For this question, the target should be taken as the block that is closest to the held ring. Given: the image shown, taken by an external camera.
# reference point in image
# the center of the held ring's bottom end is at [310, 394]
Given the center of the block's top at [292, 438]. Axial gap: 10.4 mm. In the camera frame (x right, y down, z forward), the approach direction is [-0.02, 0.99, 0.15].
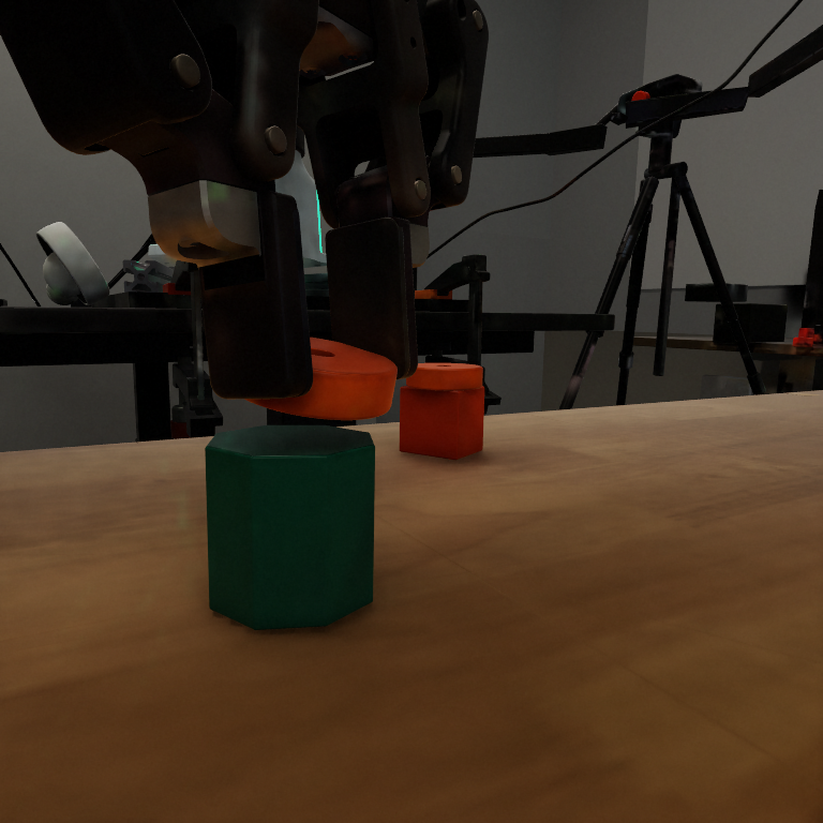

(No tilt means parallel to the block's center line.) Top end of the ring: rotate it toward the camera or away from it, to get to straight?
Away

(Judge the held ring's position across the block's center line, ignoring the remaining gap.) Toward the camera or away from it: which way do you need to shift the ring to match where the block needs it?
Away

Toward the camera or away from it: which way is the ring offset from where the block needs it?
Toward

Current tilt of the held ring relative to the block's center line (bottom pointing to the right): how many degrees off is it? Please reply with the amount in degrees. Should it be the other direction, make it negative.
-8.4

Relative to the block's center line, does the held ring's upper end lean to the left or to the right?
Right
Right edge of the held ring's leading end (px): [389, 405]
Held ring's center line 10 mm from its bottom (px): [317, 352]
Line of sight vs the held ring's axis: 75.0 degrees
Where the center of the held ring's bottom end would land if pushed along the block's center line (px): [310, 439]
